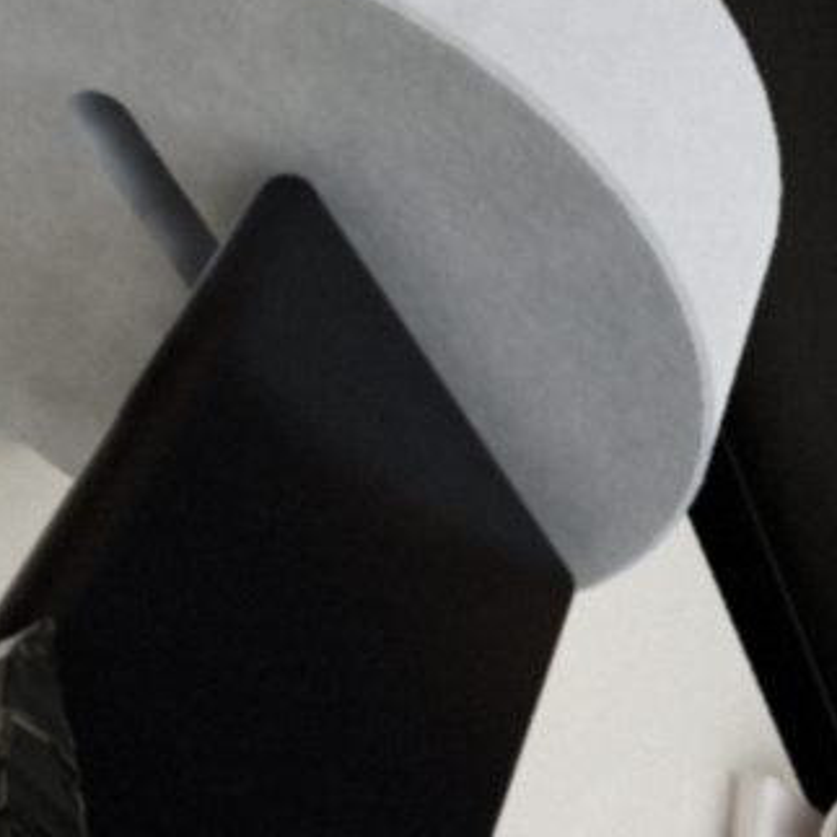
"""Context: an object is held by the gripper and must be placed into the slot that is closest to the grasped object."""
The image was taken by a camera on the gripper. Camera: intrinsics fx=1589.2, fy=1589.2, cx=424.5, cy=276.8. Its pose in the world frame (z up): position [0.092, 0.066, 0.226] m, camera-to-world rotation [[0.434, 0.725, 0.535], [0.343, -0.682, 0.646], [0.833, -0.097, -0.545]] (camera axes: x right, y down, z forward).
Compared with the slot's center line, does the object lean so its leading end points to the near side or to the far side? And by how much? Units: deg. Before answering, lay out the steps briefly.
Leading end at (437, 391)
50 mm back along its center line: (280, 740)
If it were straight, that would be at (275, 740)
The difference has a component of 1.9 px to the near side
At about 4.04 px/mm, that's 1.9 / 4.04 = 0.5 mm
Its tail end leans asin(0.5 / 50) = 1° that way, so its leading end points to the far side
=> far side, 1°
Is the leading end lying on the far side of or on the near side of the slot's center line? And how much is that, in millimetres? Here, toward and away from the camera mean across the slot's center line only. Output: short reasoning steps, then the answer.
Leading end at (437, 391), slot at (245, 326)
Gap along the axis ≈ 2.2 mm
Pushed straight in, it lands at (443, 378)
Its miss has a component of 46.3 px to the near side
Scale that way ≈ 4.67 px/mm
Offset = 46.3 / 4.67 = 9.9 mm
=> near side, 9.9 mm
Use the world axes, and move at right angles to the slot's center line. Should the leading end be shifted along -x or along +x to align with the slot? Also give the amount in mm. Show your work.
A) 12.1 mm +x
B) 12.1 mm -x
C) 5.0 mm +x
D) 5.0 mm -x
Move right ≈ -25.5 mm, along [0.74, 0.00, 0.68]
Move to the far side ≈ 9.9 mm, along [0.68, 0.00, -0.74]
x: -25.5 × 0.74 + 9.9 × 0.68 = -12.1 mm
=> B
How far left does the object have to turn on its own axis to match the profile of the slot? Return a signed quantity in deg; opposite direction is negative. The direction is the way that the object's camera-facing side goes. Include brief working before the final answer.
Across its leading end, its midline runs from (416, 393) to (459, 388)
Matched to the slot, that would run from (416, 392) to (459, 389)
So it's rolled about 2° left
=> -2
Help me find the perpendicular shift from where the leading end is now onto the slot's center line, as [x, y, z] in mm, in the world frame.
[-12.0, 0.0, -24.5]
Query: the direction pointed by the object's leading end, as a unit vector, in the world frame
[0.00, 1.00, -0.01]
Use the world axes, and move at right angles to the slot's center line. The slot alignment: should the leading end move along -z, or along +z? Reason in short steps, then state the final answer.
Move right ≈ -25.5 mm, along [0.74, 0.00, 0.68]
Move to the far side ≈ 9.9 mm, along [0.68, 0.00, -0.74]
z: -25.5 × 0.68 + 9.9 × -0.74 = -24.7 mm
=> -z
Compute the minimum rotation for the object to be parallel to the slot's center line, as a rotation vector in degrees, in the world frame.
[1, 0, 0]
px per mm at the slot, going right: 7.7
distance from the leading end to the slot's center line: 27.3 mm
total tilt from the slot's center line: 1°
